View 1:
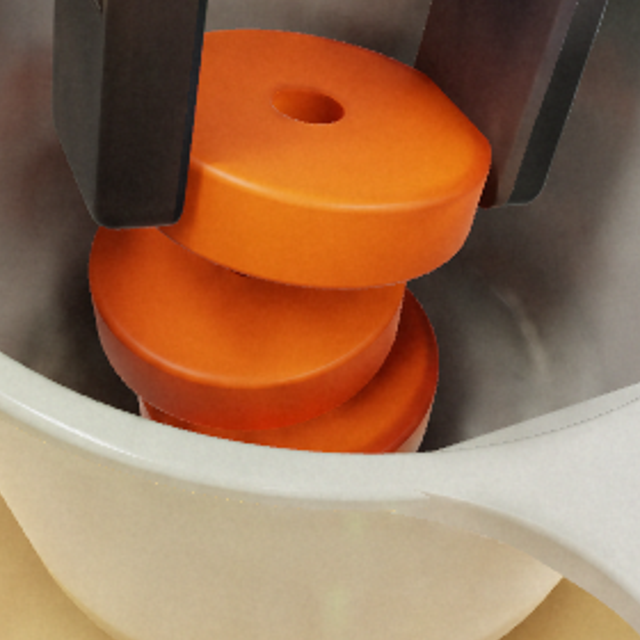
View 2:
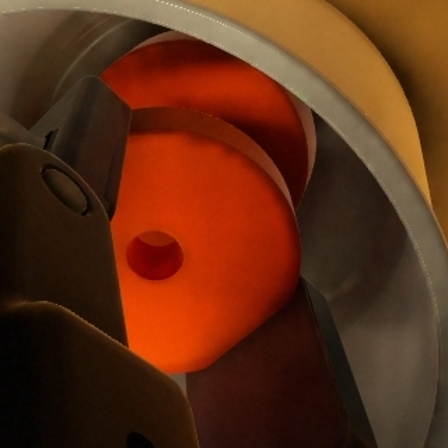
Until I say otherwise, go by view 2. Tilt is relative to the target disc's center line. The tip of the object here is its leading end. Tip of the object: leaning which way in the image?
Left
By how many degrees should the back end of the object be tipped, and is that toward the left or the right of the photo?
16°, toward the left.
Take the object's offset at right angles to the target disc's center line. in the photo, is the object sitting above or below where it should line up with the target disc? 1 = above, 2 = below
2
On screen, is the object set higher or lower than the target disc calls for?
lower
